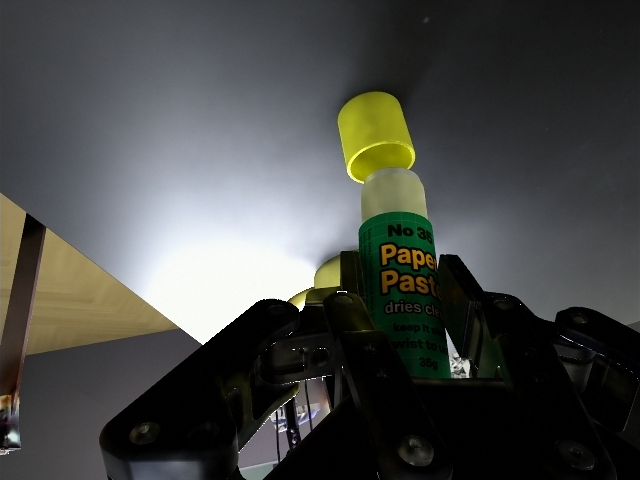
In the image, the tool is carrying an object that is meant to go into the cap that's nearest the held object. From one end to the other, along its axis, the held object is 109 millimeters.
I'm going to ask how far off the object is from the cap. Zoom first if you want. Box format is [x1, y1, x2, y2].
[200, 80, 570, 450]
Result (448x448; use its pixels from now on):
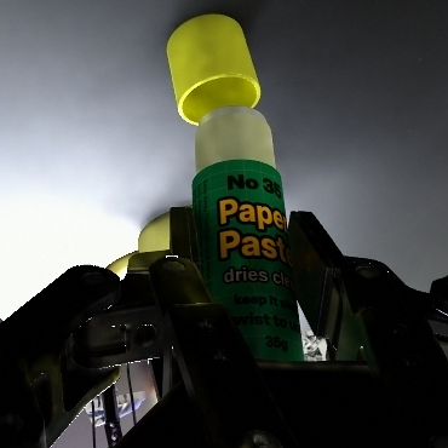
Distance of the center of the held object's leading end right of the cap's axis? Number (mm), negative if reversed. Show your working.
Leading end at (231, 126), cap at (219, 102)
Gap along the axis ≈ 9.6 mm
Pushed straight in, it lands at (226, 105)
Its miss has a component of 5.7 px right
Scale that way ≈ 2.77 px/mm
Offset = 5.7 / 2.77 = 2.1 mm
Final answer: +2.1
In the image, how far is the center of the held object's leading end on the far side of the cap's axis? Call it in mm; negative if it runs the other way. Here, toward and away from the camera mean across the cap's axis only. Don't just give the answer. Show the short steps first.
Leading end at (231, 126), cap at (219, 102)
Gap along the axis ≈ 9.6 mm
Pushed straight in, it lands at (226, 105)
Its miss has a component of 5.0 px away from the camera
Scale that way ≈ 1.57 px/mm
Offset = 5.0 / 1.57 = 3.2 mm
Final answer: +3.2
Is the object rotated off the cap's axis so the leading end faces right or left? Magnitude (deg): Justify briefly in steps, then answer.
Leading end at (231, 126)
50 mm back along its center line: (241, 253)
If it were straight, that would be at (265, 255)
The difference has a component of 22.4 px left
At about 3.22 px/mm, that's 22.4 / 3.22 = 7.0 mm
Its rear end leans asin(7.0 / 50) = 8° that way, so its leading end points right
Final answer: Right, 8°
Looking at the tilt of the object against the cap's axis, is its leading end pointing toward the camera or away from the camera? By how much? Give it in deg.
Away, 6°
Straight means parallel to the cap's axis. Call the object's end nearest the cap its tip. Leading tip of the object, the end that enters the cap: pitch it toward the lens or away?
Toward the lens
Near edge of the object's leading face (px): (226, 104)
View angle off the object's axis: 52°
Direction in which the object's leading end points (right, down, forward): [0.03, -0.86, 0.52]
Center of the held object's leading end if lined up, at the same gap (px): (224, 123)
